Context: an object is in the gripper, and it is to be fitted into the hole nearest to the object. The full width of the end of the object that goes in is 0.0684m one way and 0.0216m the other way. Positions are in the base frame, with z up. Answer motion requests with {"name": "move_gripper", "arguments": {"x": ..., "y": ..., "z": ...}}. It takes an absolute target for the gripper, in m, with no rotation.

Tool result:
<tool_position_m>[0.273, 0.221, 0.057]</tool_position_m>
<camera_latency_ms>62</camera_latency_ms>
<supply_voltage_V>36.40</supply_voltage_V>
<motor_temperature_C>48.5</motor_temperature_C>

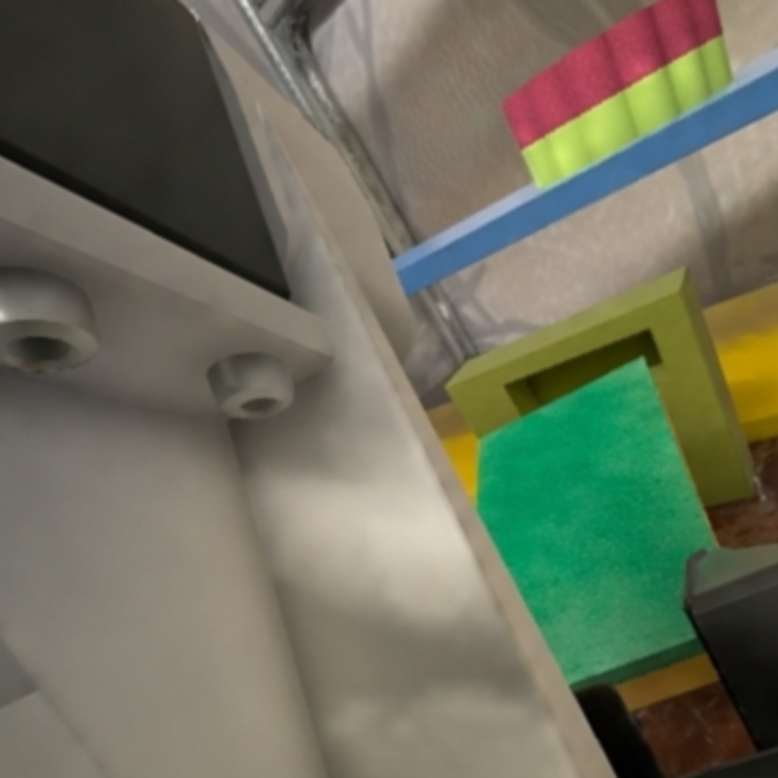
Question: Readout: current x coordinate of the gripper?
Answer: 0.273 m
